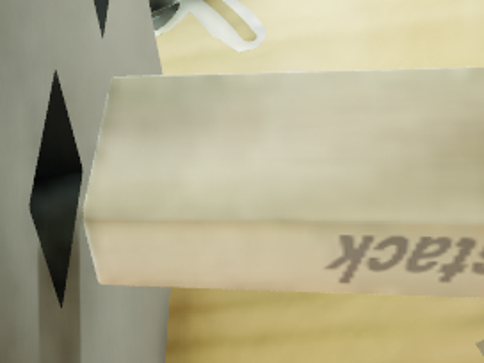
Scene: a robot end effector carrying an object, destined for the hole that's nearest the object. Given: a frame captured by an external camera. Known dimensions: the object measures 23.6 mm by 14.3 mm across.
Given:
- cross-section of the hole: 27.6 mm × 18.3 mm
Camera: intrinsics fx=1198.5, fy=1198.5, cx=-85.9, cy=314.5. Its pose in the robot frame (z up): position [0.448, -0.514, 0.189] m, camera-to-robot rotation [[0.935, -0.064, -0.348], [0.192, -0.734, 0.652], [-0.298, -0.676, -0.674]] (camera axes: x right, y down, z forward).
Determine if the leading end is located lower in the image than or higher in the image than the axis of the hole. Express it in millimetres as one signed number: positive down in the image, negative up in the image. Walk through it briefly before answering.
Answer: Leading end at [104, 180], hole at [58, 186]
Gap along the axis ≈ 6.1 mm
Pushed straight in, it lands at [58, 184]
Its miss has a component of 1.8 px up in the image
Scale that way ≈ 7.67 px/mm
Offset = 1.8 / 7.67 = 0.2 mm
Answer: -0.2
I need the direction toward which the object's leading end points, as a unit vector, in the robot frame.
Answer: [-0.99, 0.09, 0.07]
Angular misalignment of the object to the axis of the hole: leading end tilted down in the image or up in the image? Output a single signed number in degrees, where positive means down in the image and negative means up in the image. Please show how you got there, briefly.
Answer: Leading end at [104, 180]
30 mm back along its center line: [351, 181]
If it were straight, that would be at [350, 154]
The difference has a component of 26.8 px down in the image
At about 8.35 px/mm, that's 26.8 / 8.35 = 3.2 mm
Its tail end leans asin(3.2 / 30) = 6° that way, so its leading end points up in the image
Answer: -6
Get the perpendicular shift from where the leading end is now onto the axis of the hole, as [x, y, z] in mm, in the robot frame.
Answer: [0.0, -0.1, -0.3]
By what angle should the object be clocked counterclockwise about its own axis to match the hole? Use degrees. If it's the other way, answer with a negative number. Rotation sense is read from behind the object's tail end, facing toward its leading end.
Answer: -8
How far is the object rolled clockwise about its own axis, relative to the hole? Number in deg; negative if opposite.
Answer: -8
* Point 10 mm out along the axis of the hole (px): [134, 178]
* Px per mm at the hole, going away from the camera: 1.7
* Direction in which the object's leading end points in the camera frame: [-0.93, -0.05, 0.36]
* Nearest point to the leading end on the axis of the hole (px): [104, 181]
